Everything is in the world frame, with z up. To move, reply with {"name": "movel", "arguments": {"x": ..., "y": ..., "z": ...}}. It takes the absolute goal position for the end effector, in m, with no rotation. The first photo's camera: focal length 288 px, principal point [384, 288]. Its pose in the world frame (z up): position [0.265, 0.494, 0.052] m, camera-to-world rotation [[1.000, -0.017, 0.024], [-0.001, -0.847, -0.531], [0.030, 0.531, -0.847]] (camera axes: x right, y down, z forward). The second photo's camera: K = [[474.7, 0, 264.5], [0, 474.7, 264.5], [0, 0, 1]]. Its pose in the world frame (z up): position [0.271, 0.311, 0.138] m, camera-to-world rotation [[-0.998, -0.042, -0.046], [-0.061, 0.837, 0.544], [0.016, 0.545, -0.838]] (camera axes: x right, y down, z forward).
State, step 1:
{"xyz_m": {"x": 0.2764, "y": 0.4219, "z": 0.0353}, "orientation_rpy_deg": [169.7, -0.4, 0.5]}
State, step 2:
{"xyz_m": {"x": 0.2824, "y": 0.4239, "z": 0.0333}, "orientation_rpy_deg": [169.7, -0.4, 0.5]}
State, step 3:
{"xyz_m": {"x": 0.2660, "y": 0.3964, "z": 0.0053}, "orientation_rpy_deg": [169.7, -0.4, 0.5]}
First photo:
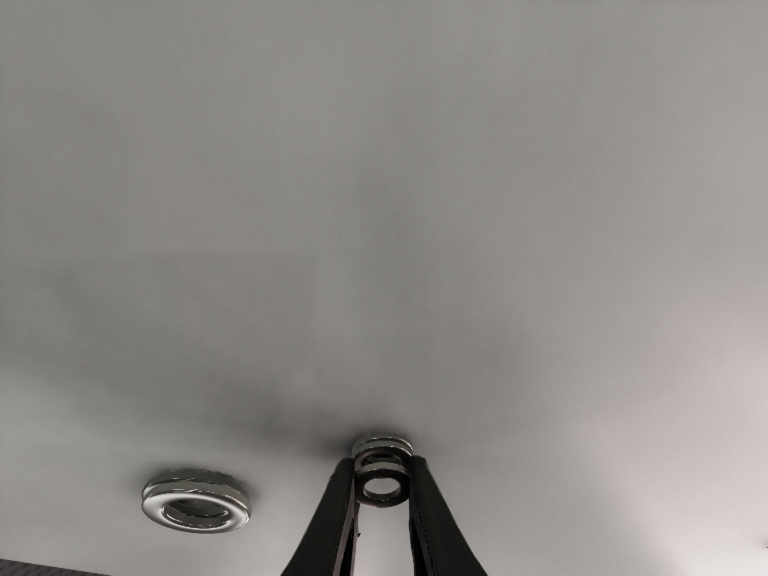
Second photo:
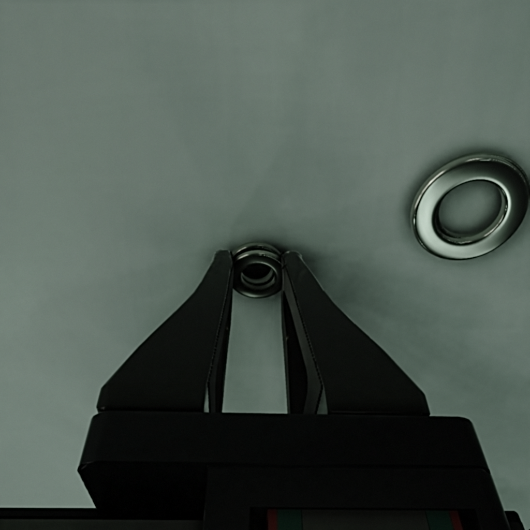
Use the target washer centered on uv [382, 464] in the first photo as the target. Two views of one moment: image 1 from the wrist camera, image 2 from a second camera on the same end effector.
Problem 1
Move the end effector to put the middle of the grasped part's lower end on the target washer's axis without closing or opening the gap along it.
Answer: {"name": "movel", "arguments": {"x": 0.2663, "y": 0.3983, "z": 0.0053}}
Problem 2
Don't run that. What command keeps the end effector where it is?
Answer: {"name": "movel", "arguments": {"x": 0.2660, "y": 0.3964, "z": 0.0053}}
